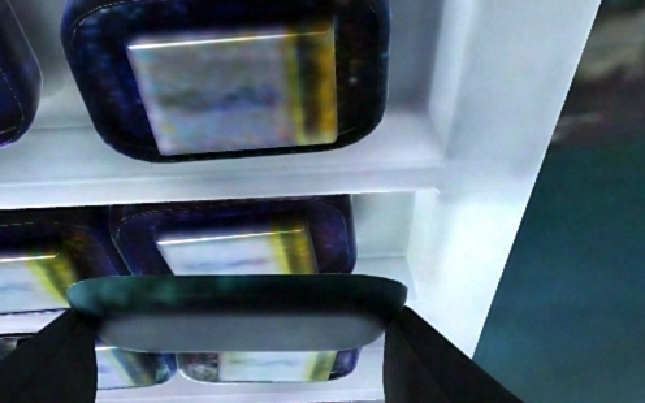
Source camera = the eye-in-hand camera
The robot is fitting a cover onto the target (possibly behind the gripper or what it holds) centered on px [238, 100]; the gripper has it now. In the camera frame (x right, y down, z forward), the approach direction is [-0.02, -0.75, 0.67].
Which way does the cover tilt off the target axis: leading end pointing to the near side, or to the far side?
near side
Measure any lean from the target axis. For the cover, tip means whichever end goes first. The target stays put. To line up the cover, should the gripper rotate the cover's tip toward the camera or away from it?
Rotate the tip 13° away from the camera.
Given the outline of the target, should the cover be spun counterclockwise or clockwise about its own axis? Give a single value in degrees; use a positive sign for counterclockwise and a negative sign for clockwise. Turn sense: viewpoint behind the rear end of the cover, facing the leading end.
5
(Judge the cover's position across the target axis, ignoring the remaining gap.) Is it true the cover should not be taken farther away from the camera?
Yes
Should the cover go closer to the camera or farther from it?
Closer
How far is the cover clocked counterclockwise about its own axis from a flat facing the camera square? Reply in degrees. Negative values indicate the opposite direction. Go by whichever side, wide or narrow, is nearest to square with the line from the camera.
1
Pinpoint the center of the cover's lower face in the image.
[238, 306]
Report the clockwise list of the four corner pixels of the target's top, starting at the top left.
[120, 47], [335, 28], [339, 146], [158, 160]
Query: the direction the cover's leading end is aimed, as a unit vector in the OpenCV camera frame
[-0.01, -0.88, 0.48]
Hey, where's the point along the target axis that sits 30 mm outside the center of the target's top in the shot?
[240, 289]
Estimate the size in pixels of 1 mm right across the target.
6.7
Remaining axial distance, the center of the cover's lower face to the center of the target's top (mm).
23 mm
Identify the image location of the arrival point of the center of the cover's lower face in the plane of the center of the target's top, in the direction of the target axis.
[237, 174]
